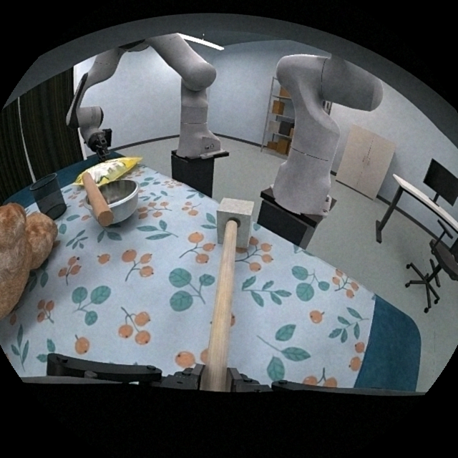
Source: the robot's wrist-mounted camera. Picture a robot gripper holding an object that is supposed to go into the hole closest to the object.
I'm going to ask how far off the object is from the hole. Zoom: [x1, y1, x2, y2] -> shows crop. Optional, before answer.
[180, 190, 280, 290]
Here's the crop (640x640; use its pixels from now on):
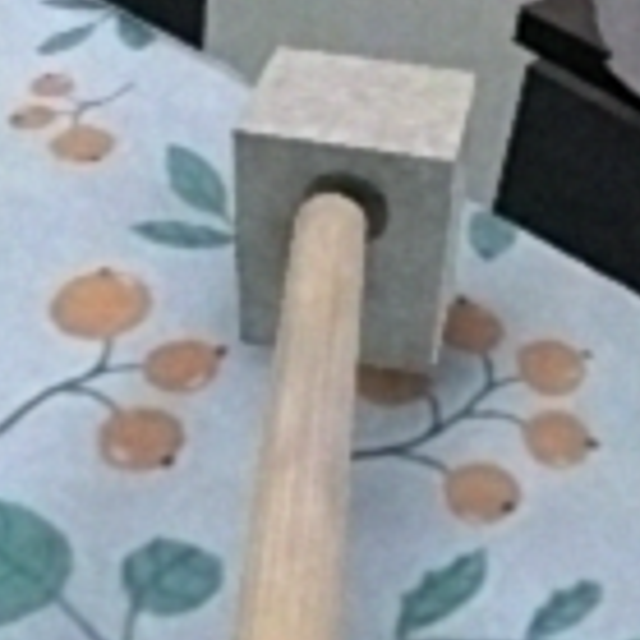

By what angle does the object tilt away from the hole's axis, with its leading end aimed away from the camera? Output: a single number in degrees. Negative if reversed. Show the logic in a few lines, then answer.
If it were straight, the object would be seen about 38° from end-on
It's seen about 33° from end-on
Its tail end leans 38 - 33 = 5° towards the camera, so its leading end points away from the camera
Answer: 5

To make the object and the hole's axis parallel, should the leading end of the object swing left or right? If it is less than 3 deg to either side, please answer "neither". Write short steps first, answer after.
Leading end at [330, 222]
50 mm back along its center line: [316, 355]
If it were straight, that would be at [276, 362]
The difference has a component of 34.8 px right
At about 4.87 px/mm, that's 34.8 / 4.87 = 7.1 mm
Its tail end leans asin(7.1 / 50) = 8° that way, so its leading end points left
Answer: right

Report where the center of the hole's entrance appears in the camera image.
[344, 209]

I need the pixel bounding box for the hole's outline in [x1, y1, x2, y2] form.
[300, 171, 389, 246]

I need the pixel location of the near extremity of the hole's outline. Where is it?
[357, 175]

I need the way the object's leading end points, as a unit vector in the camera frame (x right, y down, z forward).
[0.07, -0.56, 0.82]

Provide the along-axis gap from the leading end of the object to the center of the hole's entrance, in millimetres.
5.6 mm

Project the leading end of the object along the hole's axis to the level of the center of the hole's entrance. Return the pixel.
[335, 209]

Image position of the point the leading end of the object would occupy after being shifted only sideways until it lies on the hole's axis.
[339, 223]
